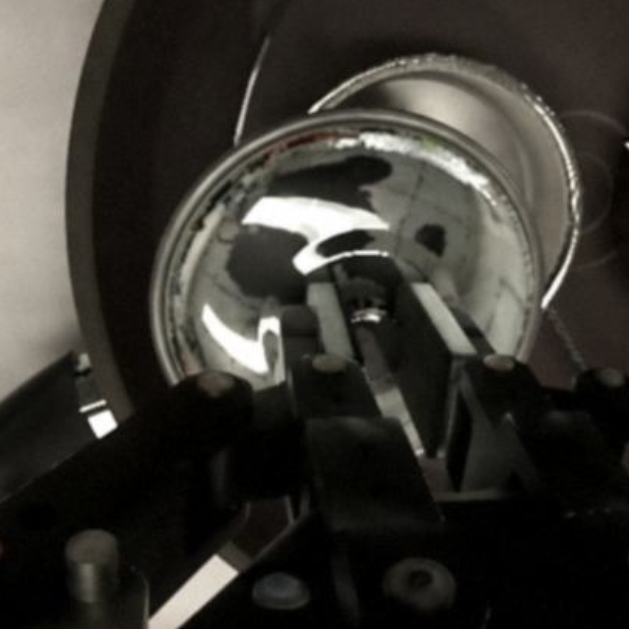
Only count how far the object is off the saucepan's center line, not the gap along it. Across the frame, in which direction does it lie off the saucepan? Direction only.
left
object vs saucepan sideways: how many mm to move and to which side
30.2 mm, right
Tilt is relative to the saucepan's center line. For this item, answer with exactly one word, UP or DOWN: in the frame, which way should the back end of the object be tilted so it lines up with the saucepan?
UP
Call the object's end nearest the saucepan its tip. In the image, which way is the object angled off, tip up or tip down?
Tip up
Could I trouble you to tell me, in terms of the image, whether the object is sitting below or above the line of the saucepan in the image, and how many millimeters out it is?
Below, 7.1 mm
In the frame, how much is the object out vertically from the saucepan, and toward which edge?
7.1 mm, toward the bottom edge
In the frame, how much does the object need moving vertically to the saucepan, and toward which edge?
7.1 mm, toward the top edge
